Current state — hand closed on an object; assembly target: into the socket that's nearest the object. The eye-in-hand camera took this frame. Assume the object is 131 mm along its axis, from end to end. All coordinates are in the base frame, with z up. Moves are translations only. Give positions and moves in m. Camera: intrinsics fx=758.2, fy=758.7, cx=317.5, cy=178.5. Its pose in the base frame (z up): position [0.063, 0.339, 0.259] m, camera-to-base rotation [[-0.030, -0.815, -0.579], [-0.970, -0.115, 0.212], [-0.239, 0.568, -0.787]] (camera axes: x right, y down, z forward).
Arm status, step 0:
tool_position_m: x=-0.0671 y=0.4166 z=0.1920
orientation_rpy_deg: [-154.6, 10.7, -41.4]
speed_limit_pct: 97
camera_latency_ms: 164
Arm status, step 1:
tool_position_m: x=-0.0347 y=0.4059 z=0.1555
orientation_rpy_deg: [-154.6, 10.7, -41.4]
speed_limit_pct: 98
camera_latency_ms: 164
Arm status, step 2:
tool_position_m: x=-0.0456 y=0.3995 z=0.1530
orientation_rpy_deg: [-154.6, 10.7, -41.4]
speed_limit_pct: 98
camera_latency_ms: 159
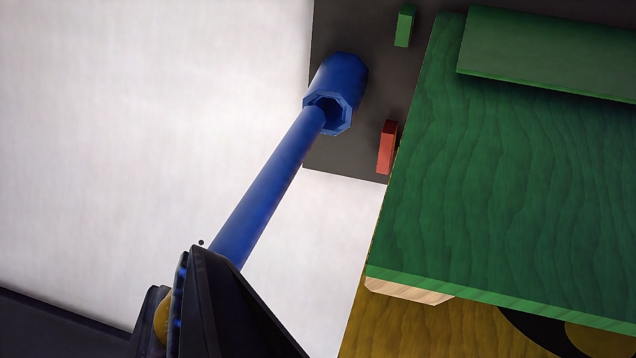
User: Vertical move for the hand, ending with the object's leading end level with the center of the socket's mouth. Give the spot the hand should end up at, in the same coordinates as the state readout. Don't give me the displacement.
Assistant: x=-0.0456 y=0.3995 z=0.1501
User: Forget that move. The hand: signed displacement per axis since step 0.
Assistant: x=0.0215 y=-0.0171 z=-0.0390
